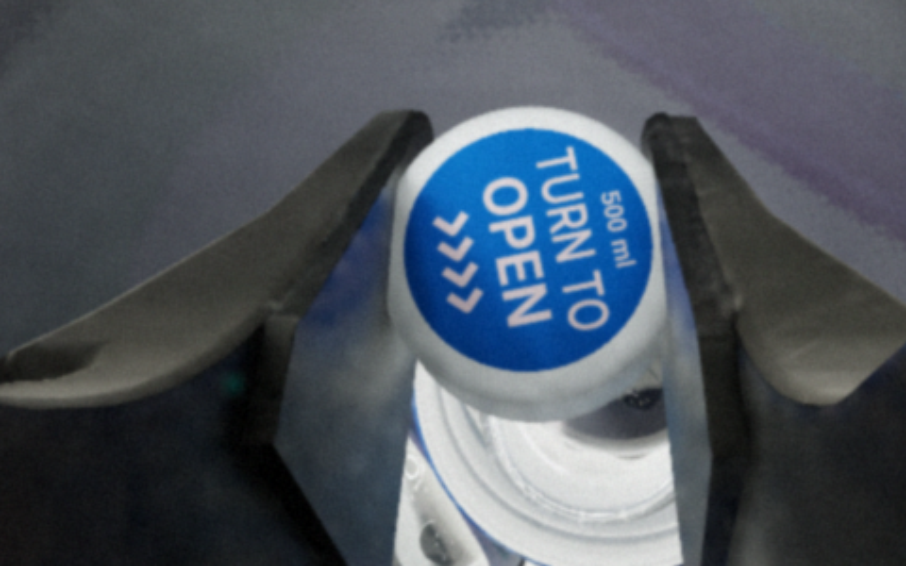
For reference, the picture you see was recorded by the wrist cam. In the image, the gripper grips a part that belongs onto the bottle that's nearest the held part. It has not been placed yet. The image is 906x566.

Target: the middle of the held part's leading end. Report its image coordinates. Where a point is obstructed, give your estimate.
[537, 280]

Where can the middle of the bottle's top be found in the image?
[595, 412]

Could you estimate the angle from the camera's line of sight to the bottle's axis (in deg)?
6.5

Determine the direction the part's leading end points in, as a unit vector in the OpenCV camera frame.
[0.03, 0.27, 0.96]

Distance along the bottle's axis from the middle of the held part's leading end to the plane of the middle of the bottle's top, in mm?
Hard to tell from nearly end-on: probably 5 to 21 mm. A look from the side would help.

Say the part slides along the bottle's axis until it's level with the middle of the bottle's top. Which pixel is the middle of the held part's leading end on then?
[542, 280]

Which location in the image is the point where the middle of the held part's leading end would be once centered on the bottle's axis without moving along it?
[593, 419]

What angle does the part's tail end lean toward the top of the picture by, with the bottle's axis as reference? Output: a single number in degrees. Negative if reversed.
11.6

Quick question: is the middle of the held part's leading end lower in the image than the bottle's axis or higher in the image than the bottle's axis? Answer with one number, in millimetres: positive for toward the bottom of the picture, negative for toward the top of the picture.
-15.2

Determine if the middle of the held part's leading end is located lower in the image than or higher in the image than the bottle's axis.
higher

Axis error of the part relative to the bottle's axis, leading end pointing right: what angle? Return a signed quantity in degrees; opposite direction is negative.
-1.4

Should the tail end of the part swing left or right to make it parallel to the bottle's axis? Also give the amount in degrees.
1.4 degrees left
